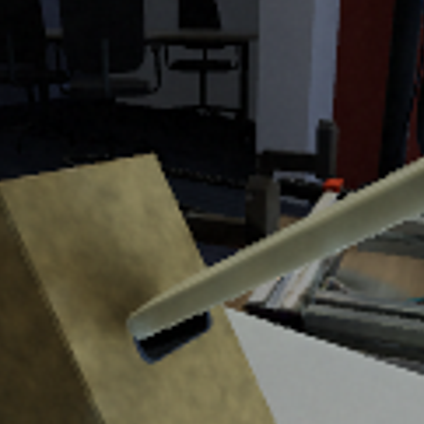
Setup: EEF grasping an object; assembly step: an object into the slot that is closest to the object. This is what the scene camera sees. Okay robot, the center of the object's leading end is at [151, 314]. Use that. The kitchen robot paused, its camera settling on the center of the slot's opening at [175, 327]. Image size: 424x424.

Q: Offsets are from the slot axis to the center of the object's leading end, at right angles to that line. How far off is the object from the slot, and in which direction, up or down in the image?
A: 2.7 mm up

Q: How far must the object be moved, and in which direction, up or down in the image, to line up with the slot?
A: 2.7 mm down

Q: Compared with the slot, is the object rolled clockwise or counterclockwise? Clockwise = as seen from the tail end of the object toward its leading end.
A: Counterclockwise

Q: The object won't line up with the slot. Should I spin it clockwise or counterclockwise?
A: Spin it 6° clockwise.

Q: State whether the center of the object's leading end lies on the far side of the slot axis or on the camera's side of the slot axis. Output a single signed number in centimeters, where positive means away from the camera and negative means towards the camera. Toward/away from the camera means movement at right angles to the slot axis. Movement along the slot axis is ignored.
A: -0.52

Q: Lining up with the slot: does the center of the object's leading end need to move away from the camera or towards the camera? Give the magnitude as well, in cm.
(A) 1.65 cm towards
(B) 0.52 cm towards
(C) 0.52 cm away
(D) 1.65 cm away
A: C

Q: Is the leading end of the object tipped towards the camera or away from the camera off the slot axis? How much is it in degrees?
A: Away, 7 degrees
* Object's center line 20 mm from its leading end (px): [259, 263]
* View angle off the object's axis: 37 degrees
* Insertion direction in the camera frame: [-0.73, 0.34, 0.60]
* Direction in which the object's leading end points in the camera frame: [-0.65, 0.34, 0.68]
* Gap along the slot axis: 0.21 cm
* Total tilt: 7 degrees
